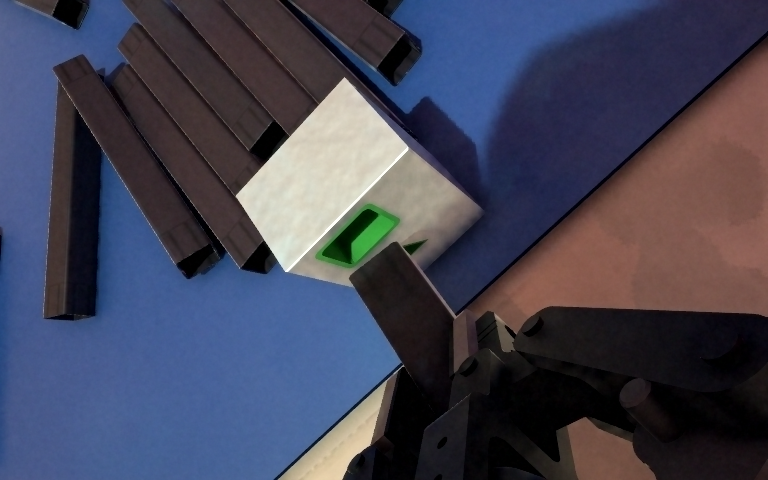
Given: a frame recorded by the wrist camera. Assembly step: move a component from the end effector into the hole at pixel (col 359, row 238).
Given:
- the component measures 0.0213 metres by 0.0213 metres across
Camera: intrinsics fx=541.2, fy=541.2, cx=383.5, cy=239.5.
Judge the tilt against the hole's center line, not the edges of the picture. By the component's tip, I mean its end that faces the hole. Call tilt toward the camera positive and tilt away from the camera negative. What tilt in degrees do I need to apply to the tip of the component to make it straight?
+6°
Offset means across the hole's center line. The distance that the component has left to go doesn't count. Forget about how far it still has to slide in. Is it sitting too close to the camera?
No
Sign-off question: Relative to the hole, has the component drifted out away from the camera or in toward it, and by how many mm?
Out away from the camera, 12.6 mm
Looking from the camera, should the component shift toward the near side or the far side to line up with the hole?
Near side
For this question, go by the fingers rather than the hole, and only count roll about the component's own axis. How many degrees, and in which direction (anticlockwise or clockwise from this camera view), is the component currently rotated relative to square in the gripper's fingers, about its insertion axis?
14°, clockwise
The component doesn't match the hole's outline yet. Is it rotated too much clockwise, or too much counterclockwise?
It's rotated too much clockwise.
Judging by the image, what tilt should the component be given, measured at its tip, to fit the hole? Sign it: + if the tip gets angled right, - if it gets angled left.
-2°
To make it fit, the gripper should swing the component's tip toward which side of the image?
Left
